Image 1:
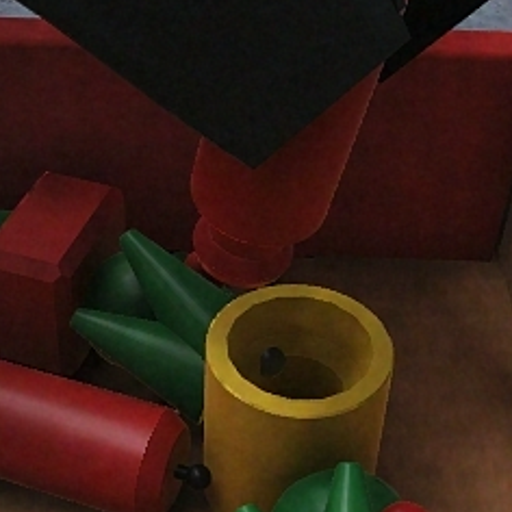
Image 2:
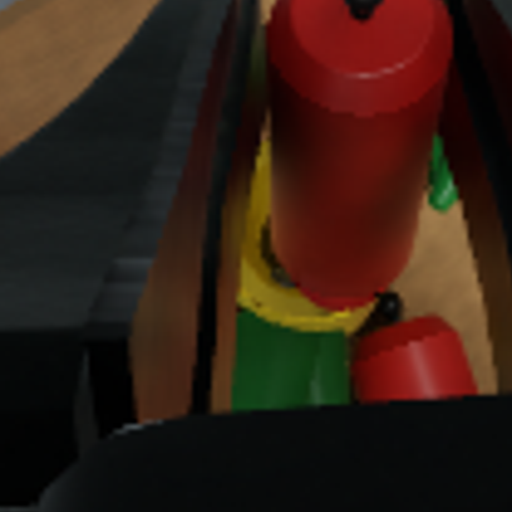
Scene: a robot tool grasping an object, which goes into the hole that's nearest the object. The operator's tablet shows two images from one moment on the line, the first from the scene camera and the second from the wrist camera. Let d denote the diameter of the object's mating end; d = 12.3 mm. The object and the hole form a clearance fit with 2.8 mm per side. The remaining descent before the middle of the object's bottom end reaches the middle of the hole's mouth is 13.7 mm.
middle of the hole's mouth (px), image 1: (299, 345)
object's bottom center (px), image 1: (240, 254)
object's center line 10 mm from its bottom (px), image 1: (258, 195)
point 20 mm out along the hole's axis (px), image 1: (311, 223)
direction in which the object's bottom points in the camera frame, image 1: [-0.17, 0.67, 0.73]
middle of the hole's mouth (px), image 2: (307, 221)
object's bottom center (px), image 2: (339, 263)
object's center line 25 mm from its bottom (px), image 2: (348, 164)
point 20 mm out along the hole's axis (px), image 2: (312, 184)
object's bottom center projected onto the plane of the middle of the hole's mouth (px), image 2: (334, 283)
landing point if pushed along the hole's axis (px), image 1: (236, 335)
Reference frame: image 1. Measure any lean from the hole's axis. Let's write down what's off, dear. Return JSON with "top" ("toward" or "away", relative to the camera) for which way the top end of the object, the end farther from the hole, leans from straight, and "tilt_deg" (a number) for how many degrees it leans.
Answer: {"top": "toward", "tilt_deg": 6}
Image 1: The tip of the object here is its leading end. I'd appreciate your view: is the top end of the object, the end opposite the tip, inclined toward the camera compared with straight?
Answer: Yes
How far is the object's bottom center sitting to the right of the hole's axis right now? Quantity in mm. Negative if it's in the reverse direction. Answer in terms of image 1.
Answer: -8.2
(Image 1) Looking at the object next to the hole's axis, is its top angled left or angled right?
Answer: right
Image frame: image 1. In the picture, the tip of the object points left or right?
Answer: left
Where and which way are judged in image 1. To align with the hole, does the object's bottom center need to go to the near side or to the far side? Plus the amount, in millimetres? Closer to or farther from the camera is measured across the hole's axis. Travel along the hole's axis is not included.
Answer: 1.0 mm to the near side
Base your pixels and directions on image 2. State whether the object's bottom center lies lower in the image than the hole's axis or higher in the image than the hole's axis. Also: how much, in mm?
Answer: 7.6 mm lower
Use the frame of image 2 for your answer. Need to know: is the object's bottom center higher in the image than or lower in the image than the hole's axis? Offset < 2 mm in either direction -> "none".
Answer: lower
